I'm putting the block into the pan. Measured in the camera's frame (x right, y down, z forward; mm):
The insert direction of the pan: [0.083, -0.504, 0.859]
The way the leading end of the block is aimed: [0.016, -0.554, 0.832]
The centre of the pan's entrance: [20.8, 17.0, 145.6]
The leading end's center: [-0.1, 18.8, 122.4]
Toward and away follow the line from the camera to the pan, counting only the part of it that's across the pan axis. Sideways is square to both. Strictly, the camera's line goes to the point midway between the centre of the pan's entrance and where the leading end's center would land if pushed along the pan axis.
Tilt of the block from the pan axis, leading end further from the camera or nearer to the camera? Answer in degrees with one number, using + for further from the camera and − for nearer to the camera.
-3
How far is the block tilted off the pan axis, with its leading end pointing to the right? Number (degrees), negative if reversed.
-4
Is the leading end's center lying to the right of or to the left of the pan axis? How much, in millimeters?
18.9 mm left
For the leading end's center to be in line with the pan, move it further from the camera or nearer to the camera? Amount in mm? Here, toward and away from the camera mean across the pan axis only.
10.4 mm further
